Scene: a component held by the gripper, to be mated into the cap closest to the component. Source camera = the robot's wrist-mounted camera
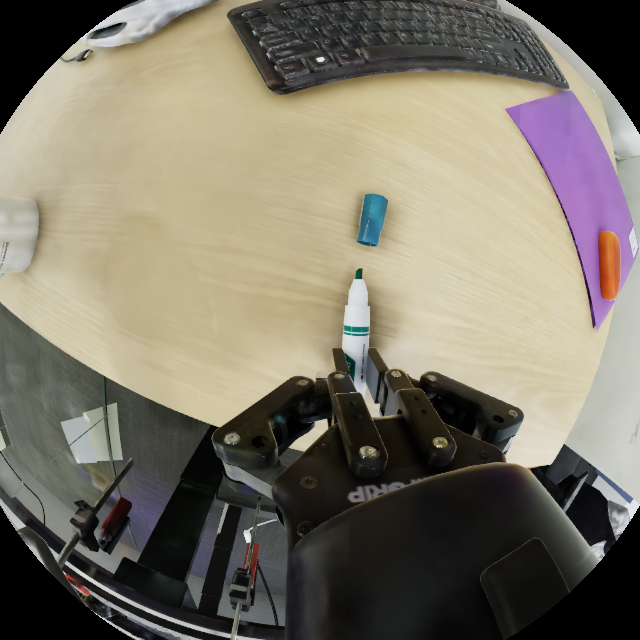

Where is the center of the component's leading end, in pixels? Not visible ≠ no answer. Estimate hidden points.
(359, 267)
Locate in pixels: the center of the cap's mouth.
(367, 243)
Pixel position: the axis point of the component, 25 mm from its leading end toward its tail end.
(358, 306)
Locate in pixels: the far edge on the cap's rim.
(366, 245)
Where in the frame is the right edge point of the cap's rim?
(376, 245)
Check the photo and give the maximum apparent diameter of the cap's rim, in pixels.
20
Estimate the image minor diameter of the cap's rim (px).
4
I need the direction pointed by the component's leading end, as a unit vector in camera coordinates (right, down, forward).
[0.04, -0.99, -0.12]
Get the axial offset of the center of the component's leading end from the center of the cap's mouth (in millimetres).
17
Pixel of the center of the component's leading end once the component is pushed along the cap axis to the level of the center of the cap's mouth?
(364, 242)
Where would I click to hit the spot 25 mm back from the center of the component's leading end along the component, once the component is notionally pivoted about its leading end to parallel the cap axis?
(351, 305)
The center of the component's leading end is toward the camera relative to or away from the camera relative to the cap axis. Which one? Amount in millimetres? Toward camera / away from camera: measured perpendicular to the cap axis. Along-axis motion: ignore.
Can't tell exactly from this view: probably between 9 mm toward and 6 mm away. A closer look or another angle would help.
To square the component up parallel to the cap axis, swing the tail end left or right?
Left
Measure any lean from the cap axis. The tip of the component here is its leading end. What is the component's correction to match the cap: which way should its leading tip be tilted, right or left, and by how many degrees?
Right, 10 degrees
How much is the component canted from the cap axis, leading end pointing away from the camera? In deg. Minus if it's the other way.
0
